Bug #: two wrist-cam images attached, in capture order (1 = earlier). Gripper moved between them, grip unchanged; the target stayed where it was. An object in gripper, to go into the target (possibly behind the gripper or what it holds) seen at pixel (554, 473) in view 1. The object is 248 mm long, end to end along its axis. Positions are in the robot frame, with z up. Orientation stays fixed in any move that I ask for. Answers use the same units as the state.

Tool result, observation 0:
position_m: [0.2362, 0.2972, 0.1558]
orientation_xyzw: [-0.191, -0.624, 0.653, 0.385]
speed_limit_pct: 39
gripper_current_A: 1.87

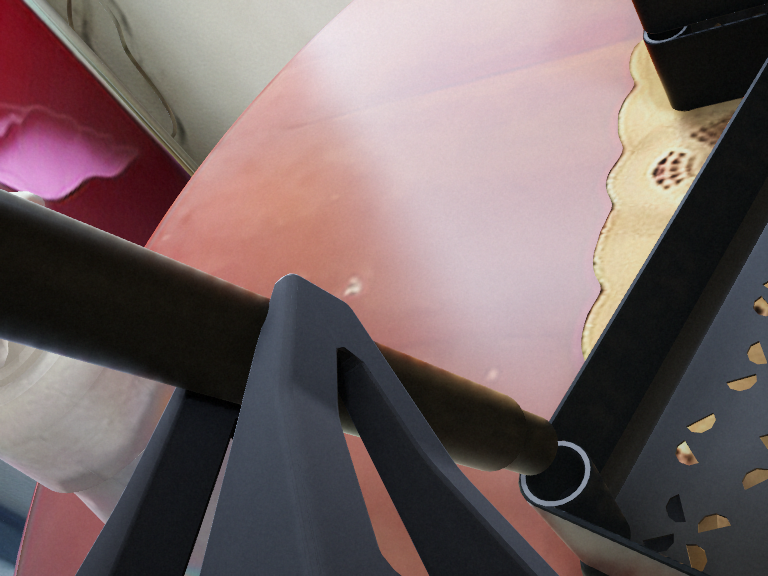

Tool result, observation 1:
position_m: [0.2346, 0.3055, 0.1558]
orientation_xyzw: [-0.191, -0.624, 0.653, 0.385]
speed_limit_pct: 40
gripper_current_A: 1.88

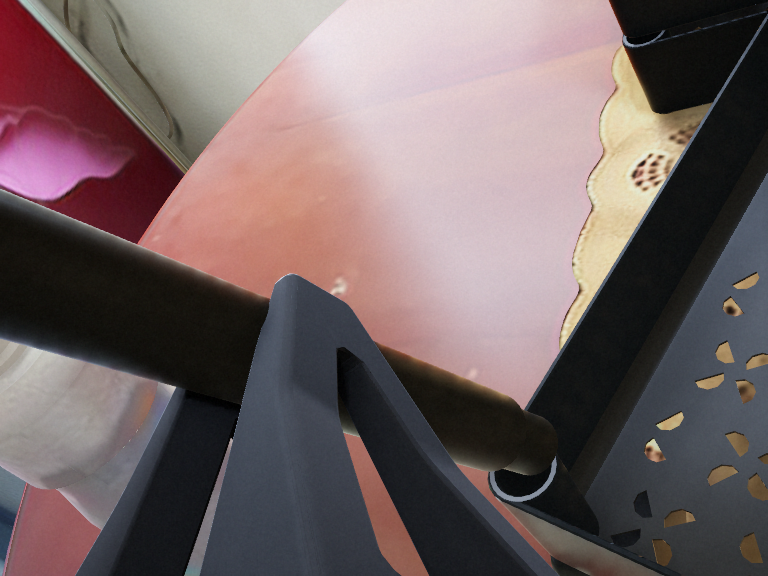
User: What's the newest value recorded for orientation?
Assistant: [-0.191, -0.624, 0.653, 0.385]

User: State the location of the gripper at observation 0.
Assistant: [0.2362, 0.2972, 0.1558]
